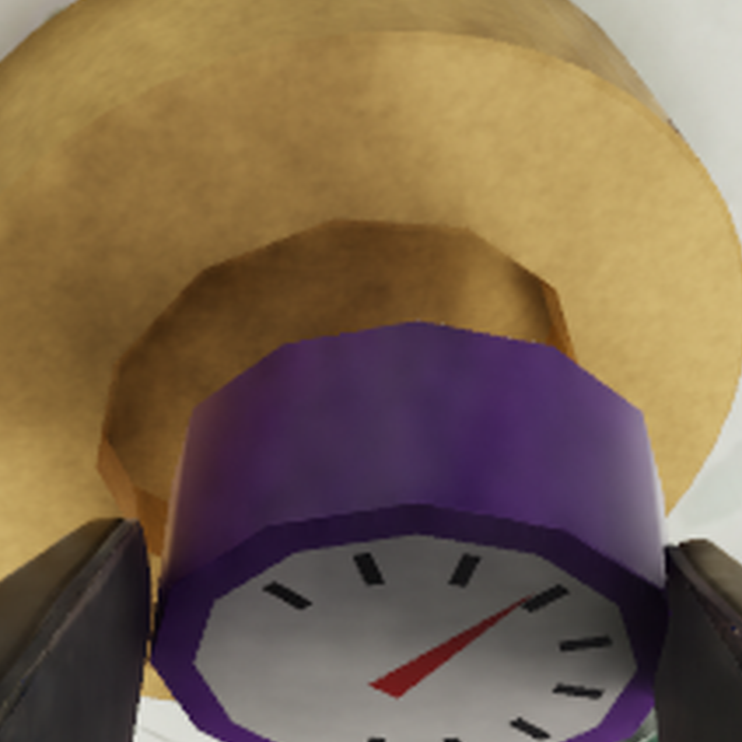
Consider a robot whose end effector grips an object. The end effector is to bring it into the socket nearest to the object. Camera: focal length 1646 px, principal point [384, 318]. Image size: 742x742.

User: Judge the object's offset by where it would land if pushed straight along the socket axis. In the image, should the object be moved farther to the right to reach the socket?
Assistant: No
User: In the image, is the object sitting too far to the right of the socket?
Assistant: Yes
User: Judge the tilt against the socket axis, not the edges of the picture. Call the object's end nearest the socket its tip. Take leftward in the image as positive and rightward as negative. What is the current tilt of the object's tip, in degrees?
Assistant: -16°
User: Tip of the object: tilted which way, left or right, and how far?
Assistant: 16° to the right
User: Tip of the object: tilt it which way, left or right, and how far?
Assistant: 16° to the left
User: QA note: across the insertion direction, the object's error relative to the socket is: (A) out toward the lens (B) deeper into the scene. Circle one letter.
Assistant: A
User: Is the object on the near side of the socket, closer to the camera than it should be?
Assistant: Yes
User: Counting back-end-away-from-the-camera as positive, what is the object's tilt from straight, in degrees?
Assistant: 5 degrees
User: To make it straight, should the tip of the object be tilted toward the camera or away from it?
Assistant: The tip should be tilted 5° away from the camera.
